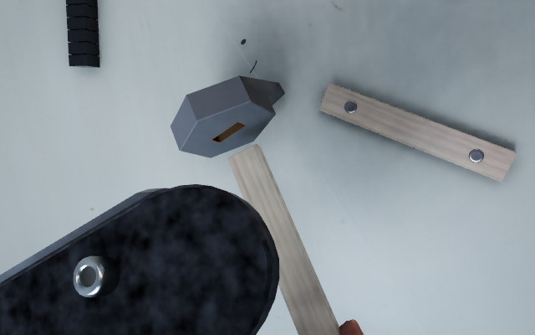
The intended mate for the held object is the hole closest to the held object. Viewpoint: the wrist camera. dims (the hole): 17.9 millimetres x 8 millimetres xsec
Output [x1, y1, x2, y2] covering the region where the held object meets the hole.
[160, 90, 330, 260]
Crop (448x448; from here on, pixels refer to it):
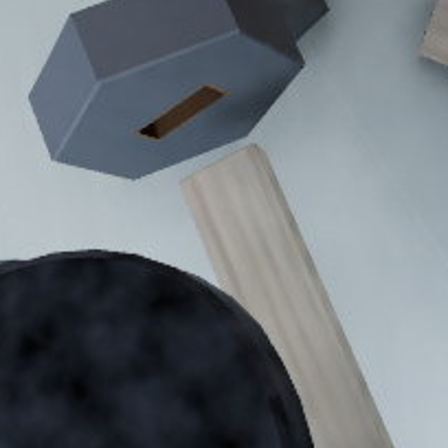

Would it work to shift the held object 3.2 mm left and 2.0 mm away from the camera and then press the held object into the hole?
Not yet. Turn the held object 11° counterclockwise, as seen from its rear end. Then make that move, and slide it straight in.

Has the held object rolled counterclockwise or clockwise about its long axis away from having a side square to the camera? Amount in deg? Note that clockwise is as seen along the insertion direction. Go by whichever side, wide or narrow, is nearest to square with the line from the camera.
13° counterclockwise
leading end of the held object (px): [221, 166]
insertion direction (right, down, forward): [-0.39, -0.86, 0.32]
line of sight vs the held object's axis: 68°
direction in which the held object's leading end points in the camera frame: [-0.38, -0.87, 0.32]
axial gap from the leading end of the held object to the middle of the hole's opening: 14.8 mm
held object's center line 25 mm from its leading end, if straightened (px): [270, 279]
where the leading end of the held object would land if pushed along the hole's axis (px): [194, 103]
